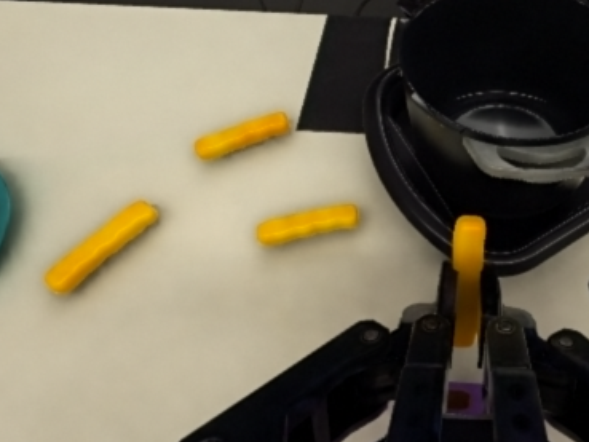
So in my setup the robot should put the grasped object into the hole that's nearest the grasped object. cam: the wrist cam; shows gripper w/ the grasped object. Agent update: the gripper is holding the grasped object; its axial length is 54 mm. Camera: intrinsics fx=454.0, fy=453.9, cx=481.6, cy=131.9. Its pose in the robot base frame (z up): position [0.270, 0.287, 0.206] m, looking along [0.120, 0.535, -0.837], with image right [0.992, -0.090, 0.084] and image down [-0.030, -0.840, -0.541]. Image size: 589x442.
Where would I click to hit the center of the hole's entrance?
(451, 399)
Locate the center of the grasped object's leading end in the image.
(461, 342)
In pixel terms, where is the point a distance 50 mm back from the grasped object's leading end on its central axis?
(470, 227)
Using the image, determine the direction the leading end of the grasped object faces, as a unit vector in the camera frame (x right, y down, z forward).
[-0.08, 0.98, 0.16]
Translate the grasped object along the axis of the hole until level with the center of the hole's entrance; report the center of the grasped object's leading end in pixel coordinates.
(457, 393)
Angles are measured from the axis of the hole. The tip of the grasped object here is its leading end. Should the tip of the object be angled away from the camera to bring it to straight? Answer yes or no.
no
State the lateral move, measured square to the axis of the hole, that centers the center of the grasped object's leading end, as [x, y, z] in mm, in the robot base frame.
[-2.4, -2.0, 4.0]
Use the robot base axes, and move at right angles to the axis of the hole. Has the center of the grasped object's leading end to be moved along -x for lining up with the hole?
Yes
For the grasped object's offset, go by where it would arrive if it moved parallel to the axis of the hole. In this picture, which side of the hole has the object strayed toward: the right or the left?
It has strayed toward the right.
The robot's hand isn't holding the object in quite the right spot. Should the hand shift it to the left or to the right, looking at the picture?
It should shift it to the left.
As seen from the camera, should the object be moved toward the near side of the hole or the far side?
near
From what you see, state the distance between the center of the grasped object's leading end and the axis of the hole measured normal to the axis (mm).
5 mm
